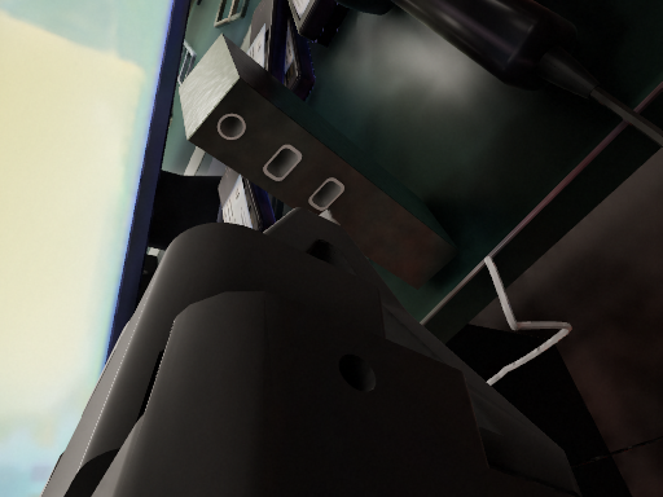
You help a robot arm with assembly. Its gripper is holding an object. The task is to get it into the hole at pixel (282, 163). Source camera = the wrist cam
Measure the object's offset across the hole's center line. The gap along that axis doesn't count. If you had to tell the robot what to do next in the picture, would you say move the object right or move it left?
I'd say move it left.

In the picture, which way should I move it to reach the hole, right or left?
left

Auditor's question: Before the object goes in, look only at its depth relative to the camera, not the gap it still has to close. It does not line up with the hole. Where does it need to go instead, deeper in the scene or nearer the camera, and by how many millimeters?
Nearer the camera, 6.7 mm

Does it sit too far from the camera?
Yes.

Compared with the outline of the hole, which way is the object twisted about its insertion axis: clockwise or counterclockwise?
It's twisted clockwise.

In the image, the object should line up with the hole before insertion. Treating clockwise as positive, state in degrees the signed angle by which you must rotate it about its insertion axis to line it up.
-9°

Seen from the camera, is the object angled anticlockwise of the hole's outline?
No
